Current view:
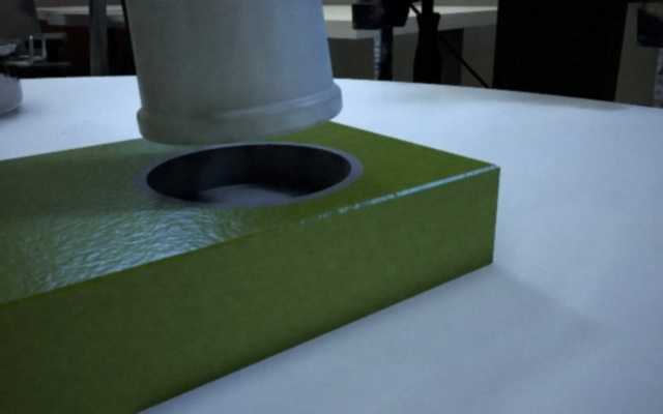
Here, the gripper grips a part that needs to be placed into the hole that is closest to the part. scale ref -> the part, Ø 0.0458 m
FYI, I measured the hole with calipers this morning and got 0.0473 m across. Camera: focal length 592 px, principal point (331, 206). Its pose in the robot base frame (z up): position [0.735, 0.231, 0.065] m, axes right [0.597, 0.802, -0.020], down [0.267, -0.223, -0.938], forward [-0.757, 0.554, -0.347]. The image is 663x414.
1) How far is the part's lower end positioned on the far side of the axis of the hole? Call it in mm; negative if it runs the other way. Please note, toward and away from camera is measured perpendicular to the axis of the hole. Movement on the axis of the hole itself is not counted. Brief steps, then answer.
Bottom at (243, 121), hole at (250, 169)
Gap along the axis ≈ 11.4 mm
Pushed straight in, it lands at (247, 168)
Its miss has a component of 0.5 px away from the camera
Scale that way ≈ 1.2 px/mm
Offset = 0.5 / 1.2 = 0.4 mm
Final answer: 0.4
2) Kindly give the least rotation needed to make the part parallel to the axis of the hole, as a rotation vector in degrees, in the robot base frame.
[-3, 3, 0]
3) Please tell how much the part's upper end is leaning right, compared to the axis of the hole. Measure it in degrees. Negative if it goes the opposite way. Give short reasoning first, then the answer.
Bottom at (243, 121)
20 mm back along its center line: (229, 30)
If it were straight, that would be at (237, 30)
The difference has a component of 7.3 px left
At about 4.65 px/mm, that's 7.3 / 4.65 = 1.6 mm
Its upper end leans asin(1.6 / 20) = 5° that way, so its bottom points right
Final answer: -5
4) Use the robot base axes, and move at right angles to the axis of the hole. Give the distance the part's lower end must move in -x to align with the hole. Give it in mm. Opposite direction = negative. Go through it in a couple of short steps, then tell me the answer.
Move right ≈ 0.9 mm, along [0.47, 0.88, 0.00]
Move away from the camera ≈ -0.4 mm, along [-0.88, 0.47, 0.00]
x: 0.9 × 0.47 + -0.4 × -0.88 = 0.8 mm
Final answer: -0.8
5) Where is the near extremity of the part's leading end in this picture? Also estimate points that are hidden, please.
(244, 143)
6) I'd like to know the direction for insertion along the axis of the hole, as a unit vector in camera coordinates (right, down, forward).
[0.02, 0.94, 0.35]
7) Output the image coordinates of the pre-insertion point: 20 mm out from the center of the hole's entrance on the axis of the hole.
(244, 83)
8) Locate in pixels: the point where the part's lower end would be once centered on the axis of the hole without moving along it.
(247, 121)
